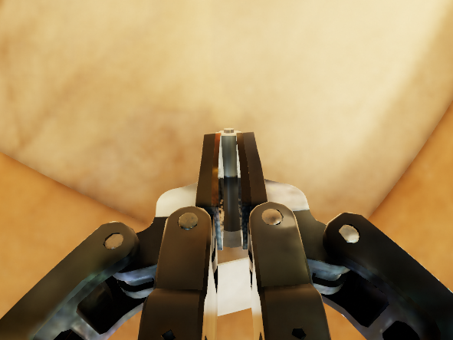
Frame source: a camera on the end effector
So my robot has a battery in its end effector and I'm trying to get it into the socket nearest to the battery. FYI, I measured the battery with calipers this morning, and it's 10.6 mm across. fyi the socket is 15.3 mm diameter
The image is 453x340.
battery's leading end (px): [232, 226]
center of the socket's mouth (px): [233, 237]
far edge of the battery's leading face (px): [231, 220]
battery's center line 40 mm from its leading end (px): [229, 139]
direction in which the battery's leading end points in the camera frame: [0.04, 0.87, 0.48]
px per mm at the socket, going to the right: 2.2
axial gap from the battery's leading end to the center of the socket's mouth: 4 mm
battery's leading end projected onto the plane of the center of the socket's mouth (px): [232, 233]
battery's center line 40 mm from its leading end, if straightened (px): [228, 139]
